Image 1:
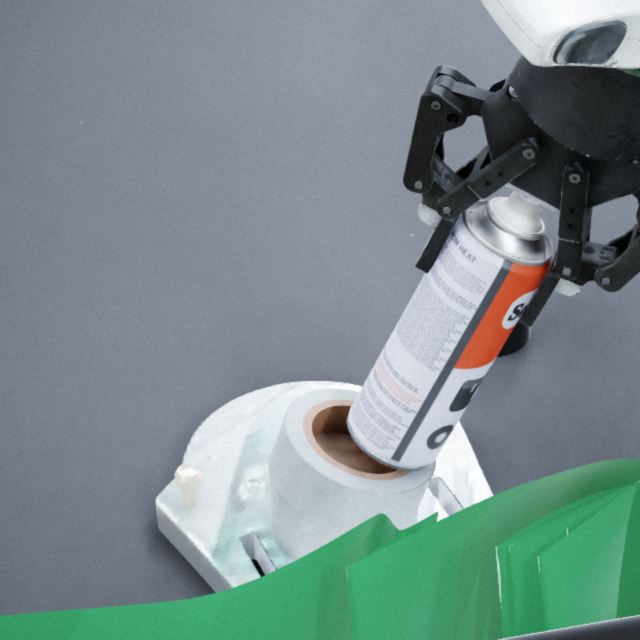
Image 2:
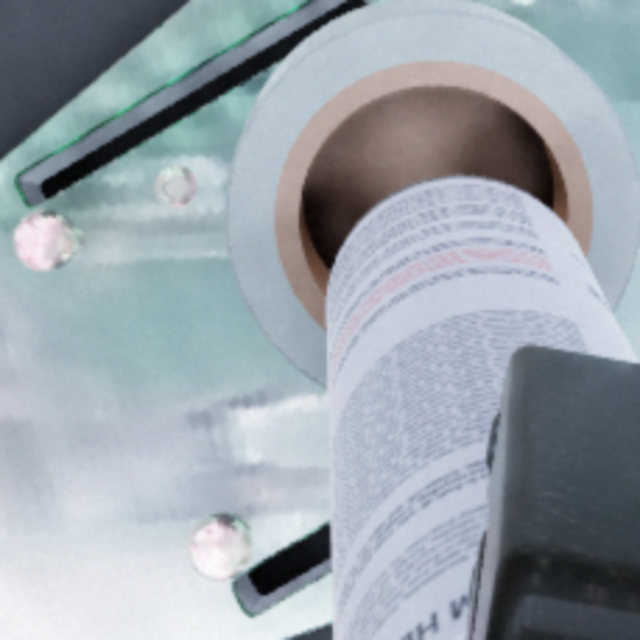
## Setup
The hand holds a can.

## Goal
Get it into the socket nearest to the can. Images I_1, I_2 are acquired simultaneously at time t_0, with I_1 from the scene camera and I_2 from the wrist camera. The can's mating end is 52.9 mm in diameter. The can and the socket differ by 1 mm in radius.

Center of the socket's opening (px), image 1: (361,439)
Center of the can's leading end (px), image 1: (390,438)
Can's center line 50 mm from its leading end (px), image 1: (430,368)
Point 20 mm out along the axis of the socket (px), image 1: (372,410)
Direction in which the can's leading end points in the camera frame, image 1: [-0.40, 0.76, 0.52]
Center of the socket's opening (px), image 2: (434,218)
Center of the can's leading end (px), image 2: (456,295)
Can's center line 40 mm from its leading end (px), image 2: (480,389)
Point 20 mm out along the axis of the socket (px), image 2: (440,245)
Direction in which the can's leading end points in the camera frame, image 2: [-0.04, -0.24, 0.97]
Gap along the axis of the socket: 3.4 mm
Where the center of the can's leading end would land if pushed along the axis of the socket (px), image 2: (455,290)
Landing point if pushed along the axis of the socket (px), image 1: (388,443)

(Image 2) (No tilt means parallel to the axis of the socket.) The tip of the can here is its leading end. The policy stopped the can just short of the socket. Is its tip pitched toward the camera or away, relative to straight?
Its tip is pitched toward the camera.

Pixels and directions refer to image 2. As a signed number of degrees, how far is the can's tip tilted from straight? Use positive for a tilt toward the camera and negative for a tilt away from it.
+6°

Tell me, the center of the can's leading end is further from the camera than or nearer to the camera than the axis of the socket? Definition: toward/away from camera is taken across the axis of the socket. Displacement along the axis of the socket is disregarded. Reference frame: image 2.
Further

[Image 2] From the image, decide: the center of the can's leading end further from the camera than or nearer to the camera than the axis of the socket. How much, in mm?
Further, 15.7 mm

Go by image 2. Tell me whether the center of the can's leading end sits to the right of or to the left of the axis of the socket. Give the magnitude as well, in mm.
Right, 0.6 mm

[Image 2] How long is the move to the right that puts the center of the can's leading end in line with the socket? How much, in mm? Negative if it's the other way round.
-0.6
